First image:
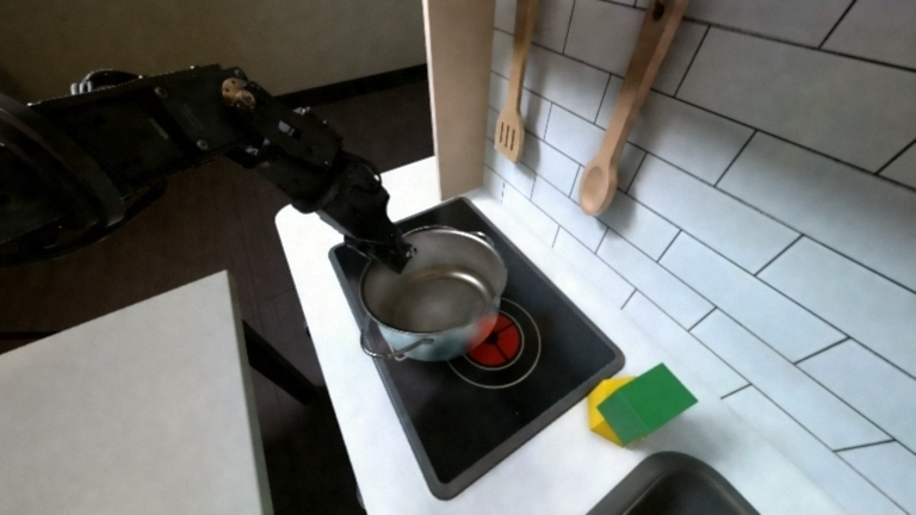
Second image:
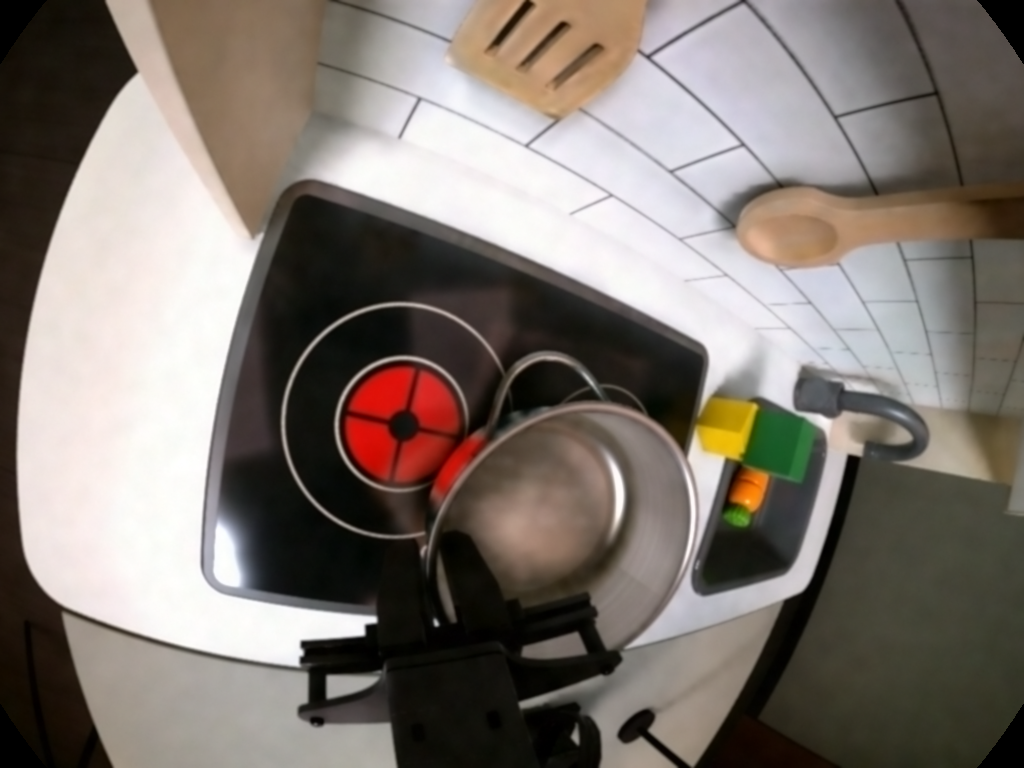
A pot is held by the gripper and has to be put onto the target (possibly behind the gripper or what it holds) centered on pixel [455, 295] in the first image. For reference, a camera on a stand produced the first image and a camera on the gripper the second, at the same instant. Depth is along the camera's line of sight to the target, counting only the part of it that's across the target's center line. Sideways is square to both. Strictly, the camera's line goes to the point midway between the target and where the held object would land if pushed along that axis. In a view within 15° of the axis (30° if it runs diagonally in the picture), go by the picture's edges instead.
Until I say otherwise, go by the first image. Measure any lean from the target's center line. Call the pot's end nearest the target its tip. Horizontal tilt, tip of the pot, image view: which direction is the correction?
Left

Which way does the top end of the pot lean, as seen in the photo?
Left

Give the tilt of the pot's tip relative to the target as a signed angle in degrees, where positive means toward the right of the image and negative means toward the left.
+3°

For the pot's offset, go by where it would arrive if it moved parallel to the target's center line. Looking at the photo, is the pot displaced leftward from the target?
Yes

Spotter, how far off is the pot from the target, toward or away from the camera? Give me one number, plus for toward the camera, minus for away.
+25.1 mm

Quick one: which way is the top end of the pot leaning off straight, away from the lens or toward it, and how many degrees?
Away from the lens, 8°

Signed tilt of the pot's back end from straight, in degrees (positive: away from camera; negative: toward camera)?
+8°

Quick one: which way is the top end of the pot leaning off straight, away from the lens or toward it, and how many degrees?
Away from the lens, 8°
